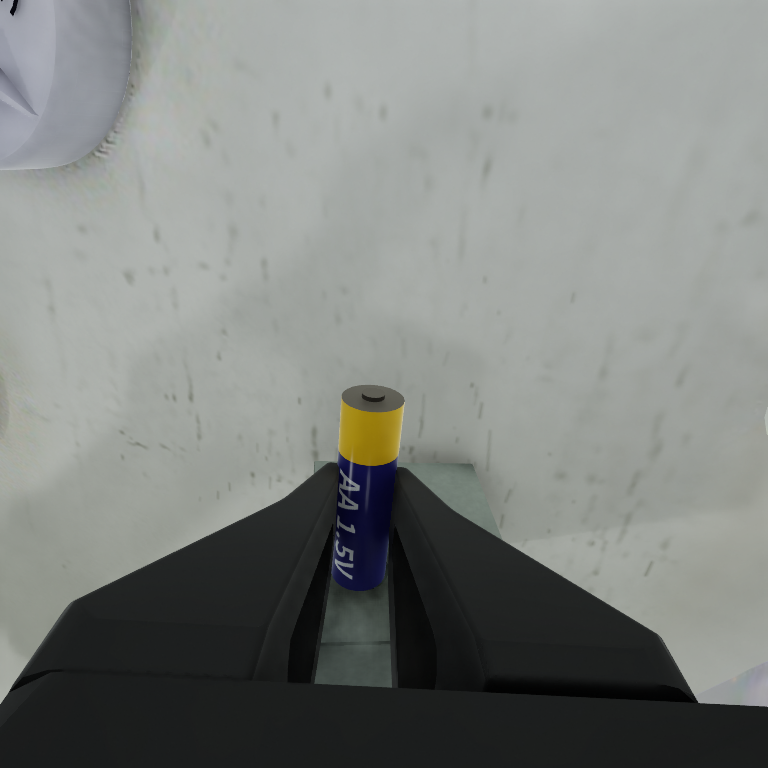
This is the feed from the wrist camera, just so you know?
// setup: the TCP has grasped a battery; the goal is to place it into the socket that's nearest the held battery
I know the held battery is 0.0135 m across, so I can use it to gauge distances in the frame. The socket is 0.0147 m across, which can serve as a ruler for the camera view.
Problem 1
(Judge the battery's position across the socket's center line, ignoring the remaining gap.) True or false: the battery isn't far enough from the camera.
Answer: True
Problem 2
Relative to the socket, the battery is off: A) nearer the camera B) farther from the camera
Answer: A
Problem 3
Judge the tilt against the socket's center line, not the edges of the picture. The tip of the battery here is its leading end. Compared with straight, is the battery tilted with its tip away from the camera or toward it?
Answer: It's tilted with its tip toward the camera.
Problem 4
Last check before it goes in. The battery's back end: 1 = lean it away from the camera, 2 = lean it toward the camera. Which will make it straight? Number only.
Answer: 2
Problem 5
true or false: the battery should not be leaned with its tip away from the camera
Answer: false
